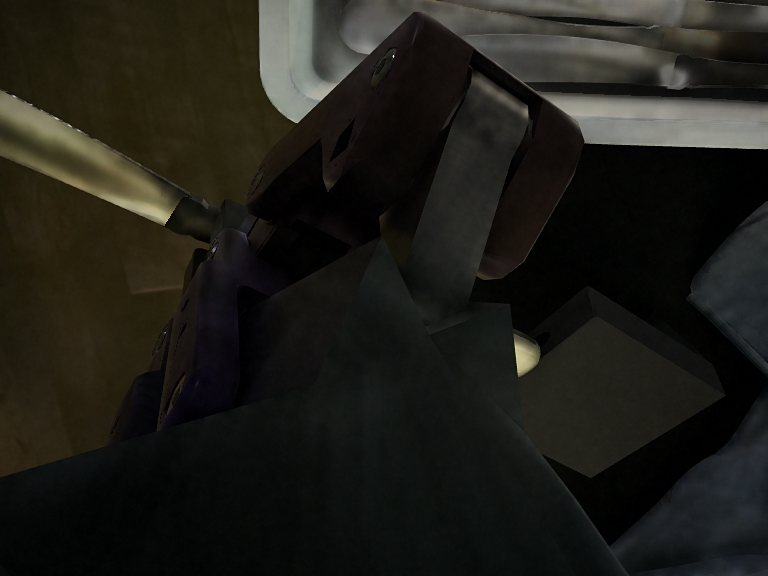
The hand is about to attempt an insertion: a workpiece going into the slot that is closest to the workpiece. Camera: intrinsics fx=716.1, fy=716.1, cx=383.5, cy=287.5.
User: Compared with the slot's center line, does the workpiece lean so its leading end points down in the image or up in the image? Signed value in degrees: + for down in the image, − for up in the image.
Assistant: -3
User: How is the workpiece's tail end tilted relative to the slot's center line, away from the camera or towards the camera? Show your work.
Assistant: If it were straight, the workpiece would be seen about 55° from end-on
It's seen about 50° from end-on
Its tail end leans 55 - 50 = 5° towards the camera, so its leading end points away from the camera
=> Towards
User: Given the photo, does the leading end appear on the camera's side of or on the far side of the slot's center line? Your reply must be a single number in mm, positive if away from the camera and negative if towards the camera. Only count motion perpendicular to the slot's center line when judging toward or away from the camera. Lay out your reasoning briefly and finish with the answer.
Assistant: Leading end at [530, 367], slot at [526, 352]
Gap along the axis ≈ 2.8 mm
Pushed straight in, it lands at [537, 371]
Its miss has a component of 18.9 px towards the camera
Scale that way ≈ 1.82 px/mm
Offset = 18.9 / 1.82 = 10.4 mm
=> -10.4
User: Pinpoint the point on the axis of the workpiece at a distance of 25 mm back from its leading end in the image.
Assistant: [470, 340]
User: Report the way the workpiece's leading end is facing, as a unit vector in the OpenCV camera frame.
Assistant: [0.81, 0.37, 0.46]
